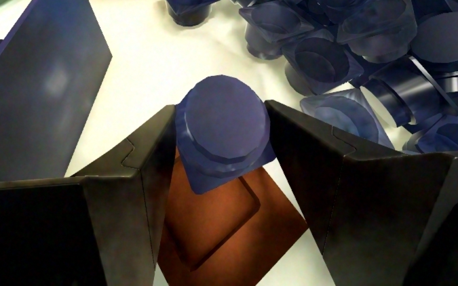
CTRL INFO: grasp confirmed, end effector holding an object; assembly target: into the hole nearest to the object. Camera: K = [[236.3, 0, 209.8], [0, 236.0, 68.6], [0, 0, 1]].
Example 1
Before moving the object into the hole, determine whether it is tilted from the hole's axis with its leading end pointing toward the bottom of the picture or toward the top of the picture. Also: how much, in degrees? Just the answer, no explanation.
1° down
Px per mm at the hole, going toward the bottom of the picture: 2.3
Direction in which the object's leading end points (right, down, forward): [-0.04, 0.51, 0.86]
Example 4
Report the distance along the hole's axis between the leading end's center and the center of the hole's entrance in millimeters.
Can't tell exactly from nearly end-on: roughly 7 to 21 mm. A look from the side would settle it.
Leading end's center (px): x=219, y=133
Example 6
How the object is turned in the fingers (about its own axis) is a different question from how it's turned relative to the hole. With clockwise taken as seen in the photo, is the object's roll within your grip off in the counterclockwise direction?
Yes
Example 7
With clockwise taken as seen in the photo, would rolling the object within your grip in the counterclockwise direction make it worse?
Yes
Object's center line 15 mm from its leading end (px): x=222, y=123
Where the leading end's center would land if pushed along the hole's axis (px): x=217, y=140
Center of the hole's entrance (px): x=201, y=195
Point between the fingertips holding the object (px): x=217, y=113
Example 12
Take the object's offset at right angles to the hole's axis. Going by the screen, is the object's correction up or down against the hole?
The correction is down on the screen.
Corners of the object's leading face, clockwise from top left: x=164, y=110, x=239, y=83, x=279, y=158, x=194, y=197
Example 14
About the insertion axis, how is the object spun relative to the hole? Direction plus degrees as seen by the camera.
CW 14°
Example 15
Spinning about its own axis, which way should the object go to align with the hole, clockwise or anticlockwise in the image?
It should go anticlockwise.
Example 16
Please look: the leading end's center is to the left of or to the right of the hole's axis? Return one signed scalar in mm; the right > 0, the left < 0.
8.5
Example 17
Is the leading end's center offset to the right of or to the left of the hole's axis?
Right
